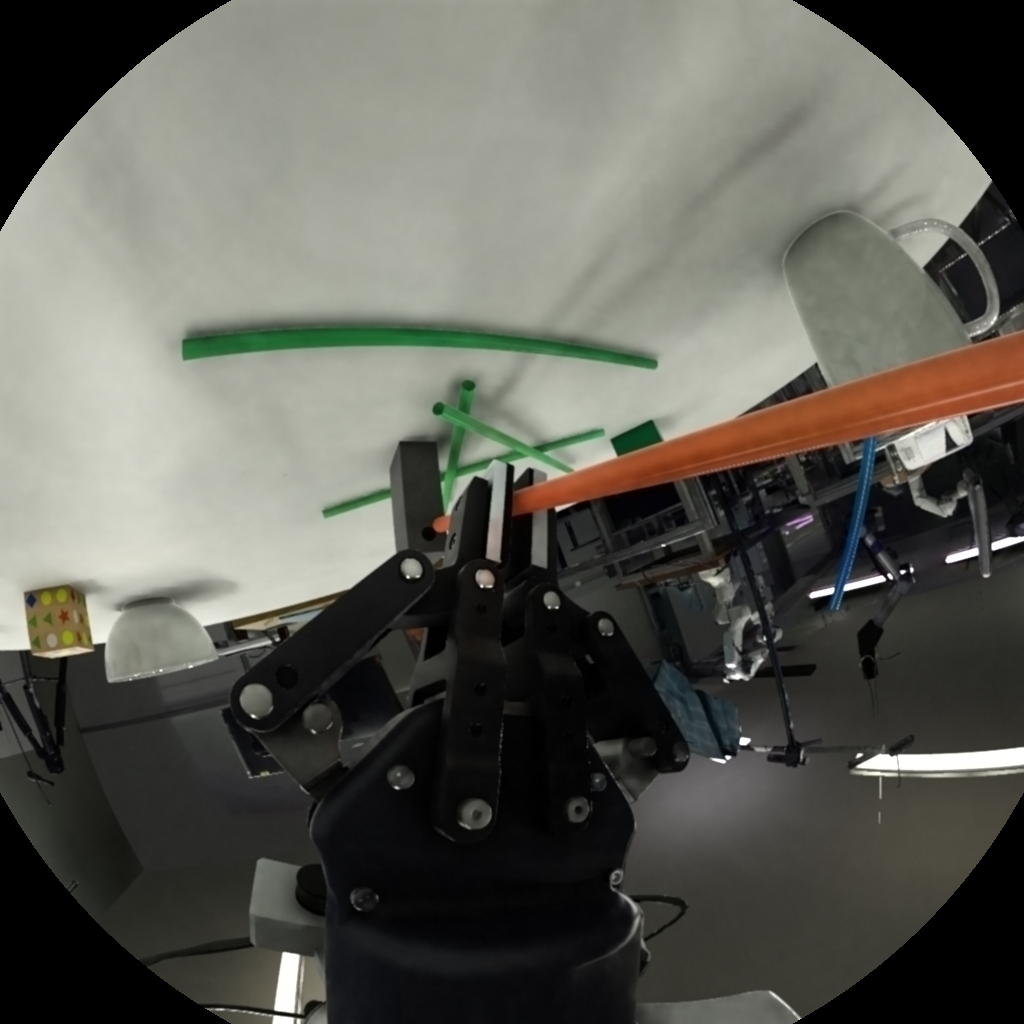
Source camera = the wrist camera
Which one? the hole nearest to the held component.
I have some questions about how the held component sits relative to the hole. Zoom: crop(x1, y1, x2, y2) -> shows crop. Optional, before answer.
crop(380, 490, 480, 590)
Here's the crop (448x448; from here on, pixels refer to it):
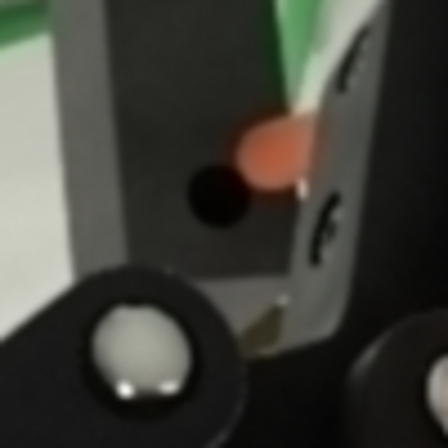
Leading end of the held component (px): (268, 156)
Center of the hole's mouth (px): (218, 196)
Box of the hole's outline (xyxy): [186, 164, 250, 228]
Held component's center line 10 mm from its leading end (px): (291, 150)
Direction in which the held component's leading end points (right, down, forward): [-0.43, 0.10, 0.90]
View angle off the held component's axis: 16°
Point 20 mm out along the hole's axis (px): (256, 151)
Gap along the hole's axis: 14.3 mm
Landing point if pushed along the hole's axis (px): (240, 187)
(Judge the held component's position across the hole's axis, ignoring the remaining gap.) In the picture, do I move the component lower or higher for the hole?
Move it lower in the picture.
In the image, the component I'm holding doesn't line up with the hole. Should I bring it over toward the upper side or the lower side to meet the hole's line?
lower
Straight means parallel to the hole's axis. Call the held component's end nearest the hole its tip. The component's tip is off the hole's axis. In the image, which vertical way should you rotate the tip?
Down
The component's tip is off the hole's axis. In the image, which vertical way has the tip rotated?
Up
